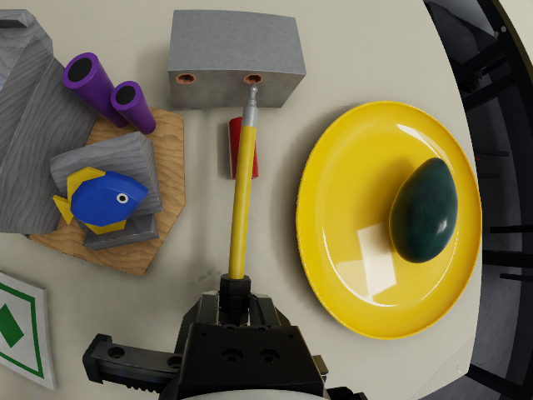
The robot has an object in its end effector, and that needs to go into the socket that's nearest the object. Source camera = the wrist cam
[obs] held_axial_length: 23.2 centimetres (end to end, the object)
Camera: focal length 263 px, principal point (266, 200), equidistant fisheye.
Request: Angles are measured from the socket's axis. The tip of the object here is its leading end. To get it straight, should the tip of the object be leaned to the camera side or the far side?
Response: Lean it 3° to the far side.

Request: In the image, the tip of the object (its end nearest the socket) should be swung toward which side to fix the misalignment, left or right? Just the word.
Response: left

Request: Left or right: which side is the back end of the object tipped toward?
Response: Left

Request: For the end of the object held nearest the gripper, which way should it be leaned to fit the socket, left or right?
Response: right
